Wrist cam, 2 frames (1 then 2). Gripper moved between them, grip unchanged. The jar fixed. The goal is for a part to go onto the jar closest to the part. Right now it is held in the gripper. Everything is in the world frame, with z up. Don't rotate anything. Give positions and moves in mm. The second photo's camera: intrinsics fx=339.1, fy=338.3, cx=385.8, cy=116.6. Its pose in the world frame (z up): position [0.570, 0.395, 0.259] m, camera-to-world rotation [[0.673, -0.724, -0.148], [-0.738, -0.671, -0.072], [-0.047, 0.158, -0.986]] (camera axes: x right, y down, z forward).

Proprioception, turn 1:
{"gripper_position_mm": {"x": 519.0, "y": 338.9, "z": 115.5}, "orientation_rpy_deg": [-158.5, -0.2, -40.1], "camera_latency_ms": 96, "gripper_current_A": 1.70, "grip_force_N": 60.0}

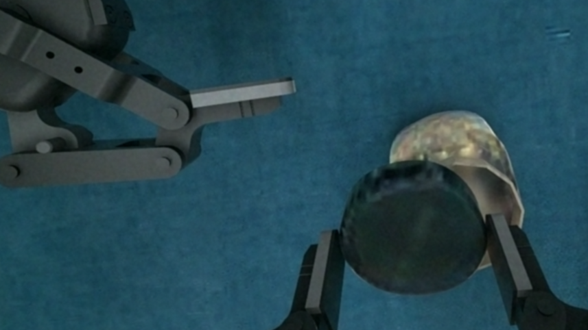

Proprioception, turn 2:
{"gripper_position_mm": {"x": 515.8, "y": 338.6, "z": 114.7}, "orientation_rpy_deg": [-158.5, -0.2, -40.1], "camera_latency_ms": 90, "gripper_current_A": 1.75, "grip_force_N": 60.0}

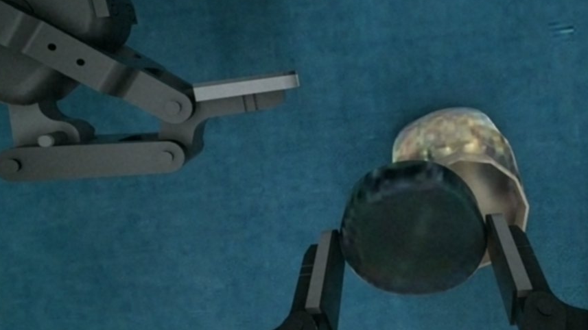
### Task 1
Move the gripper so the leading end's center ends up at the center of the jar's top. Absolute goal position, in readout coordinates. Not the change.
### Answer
{"x": 532.7, "y": 314.8, "z": 99.2}
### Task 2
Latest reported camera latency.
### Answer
90 ms
